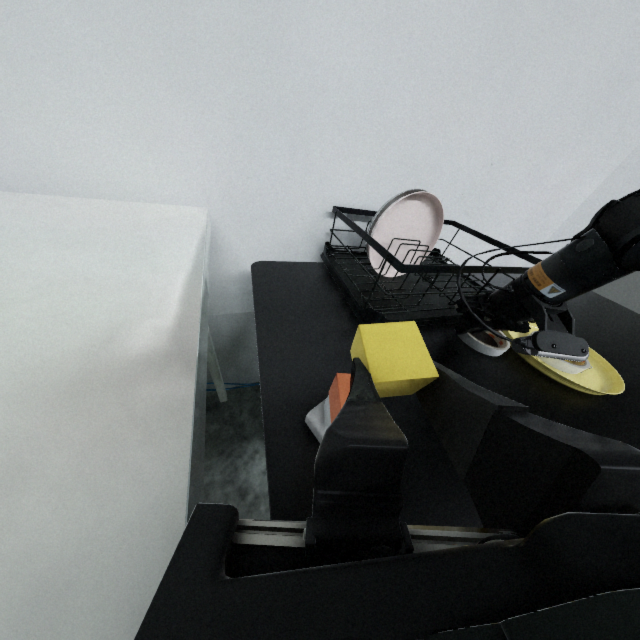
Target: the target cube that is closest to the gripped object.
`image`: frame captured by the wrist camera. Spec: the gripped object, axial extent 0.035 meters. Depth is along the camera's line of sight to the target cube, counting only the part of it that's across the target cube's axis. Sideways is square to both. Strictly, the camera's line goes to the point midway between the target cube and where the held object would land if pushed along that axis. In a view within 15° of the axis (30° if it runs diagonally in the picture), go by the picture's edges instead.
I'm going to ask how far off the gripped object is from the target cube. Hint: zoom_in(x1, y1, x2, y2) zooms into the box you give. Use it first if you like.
zoom_in(290, 330, 430, 470)
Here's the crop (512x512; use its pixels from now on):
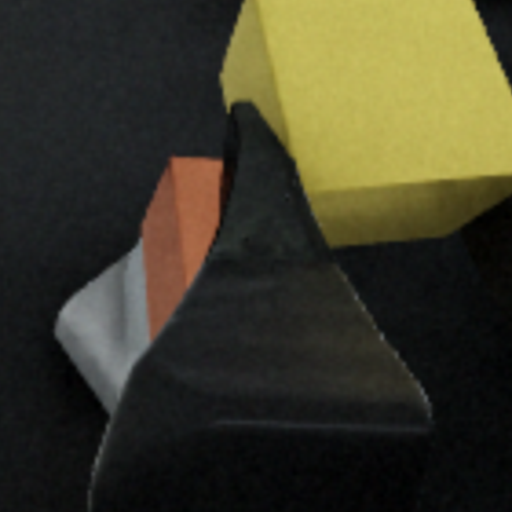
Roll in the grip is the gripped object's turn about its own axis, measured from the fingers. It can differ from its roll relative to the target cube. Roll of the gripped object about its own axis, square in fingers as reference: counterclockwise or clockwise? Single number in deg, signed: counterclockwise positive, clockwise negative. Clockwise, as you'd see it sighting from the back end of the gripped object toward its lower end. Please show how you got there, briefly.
Across its lower end, its midline runs from [303, 68] to [351, 246]
Square in the fingers, that would run from [313, 68] to [339, 246]
So it's rolled about 7° counterclockwise
So: 7
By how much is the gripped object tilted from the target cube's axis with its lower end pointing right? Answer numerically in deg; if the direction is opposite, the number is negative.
0
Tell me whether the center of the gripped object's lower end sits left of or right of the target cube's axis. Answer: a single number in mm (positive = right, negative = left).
3.0
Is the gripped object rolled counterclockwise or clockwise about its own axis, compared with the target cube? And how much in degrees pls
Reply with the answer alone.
4 deg counterclockwise
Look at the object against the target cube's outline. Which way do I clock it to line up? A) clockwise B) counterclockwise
A
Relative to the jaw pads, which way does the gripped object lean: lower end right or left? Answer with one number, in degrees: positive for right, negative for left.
0
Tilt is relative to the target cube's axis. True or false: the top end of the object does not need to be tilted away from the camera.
False
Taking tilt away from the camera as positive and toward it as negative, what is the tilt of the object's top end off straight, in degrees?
-15°
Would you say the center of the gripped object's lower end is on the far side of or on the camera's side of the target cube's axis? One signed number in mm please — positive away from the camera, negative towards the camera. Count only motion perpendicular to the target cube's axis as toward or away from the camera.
-0.2
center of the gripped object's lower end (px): [325, 150]
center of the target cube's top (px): [253, 228]
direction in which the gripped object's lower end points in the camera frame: [0.00, 0.57, 0.82]
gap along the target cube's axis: 35.7 mm
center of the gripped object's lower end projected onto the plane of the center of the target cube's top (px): [264, 238]
